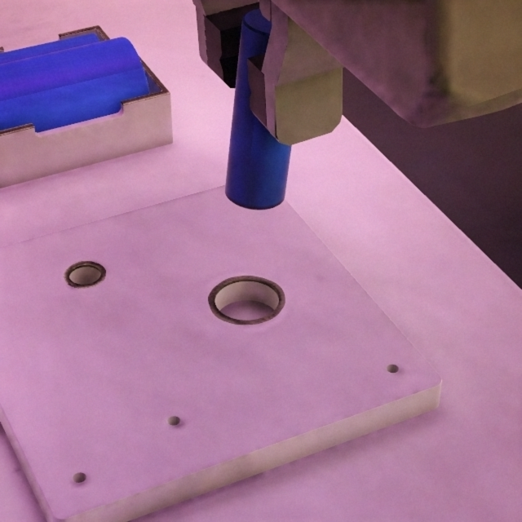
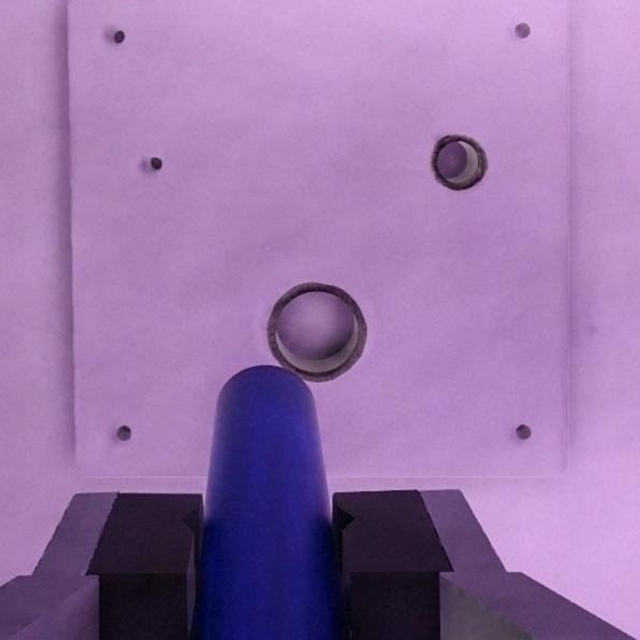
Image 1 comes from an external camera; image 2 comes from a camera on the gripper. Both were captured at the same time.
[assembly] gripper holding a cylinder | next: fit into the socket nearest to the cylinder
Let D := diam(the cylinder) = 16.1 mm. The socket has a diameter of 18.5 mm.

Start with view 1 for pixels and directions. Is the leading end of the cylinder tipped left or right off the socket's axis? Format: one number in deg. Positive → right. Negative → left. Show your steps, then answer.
Leading end at [254, 194]
20 mm back along its center line: [262, 127]
If it were straight, that would be at [254, 129]
The difference has a component of 8.4 px right
At about 3.95 px/mm, that's 8.4 / 3.95 = 2.1 mm
Its rear end leans asin(2.1 / 20) = 6° that way, so its leading end points left
Final answer: -6

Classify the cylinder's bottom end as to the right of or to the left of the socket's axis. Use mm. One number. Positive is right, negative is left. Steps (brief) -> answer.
Leading end at [254, 194], socket at [246, 299]
Gap along the axis ≈ 44.8 mm
Pushed straight in, it lands at [255, 324]
Its miss has a component of 8.7 px right
Scale that way ≈ 3.49 px/mm
Offset = 8.7 / 3.49 = 2.5 mm
Final answer: 2.5

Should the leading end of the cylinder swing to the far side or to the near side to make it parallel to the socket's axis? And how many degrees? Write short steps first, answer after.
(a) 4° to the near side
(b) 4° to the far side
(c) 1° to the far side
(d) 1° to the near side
If it were straight, the cylinder would be seen about 55° from end-on
It's seen about 59° from end-on
Its rear end leans 59 - 55 = 4° to the far side, so its leading end points to the near side
Final answer: b

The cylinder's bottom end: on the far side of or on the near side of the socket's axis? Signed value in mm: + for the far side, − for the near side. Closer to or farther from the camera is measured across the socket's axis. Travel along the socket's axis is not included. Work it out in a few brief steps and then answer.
View 1: leading end at [254, 194], socket at [246, 299]
View 2: leading end at [266, 410], socket at [317, 332]
Let g be the gap along the axis, d the offset away from view 1's camera, and s the offset to the right in view 1
s ≈ 2.5 mm
In view 1 it looks 27.4 mm out along the axis: 0.77 g + 0.64 d = 27.4
In view 2 it looks -10.5 mm across the axis (right is positive): 0.8 d - 0.6 s = -10.5
Solving: g = 44.9 mm, d = -11.2 mm
Final answer: -11.2
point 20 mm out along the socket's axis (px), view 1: [246, 244]
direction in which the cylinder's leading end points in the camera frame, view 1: [-0.10, 0.82, 0.56]
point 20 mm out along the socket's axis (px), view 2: [324, 366]
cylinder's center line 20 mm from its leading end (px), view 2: [267, 497]
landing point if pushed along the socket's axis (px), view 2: [267, 321]

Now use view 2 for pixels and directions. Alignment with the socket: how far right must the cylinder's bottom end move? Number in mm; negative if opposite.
10.9

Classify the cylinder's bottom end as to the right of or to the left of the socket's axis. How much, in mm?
left, 10.9 mm
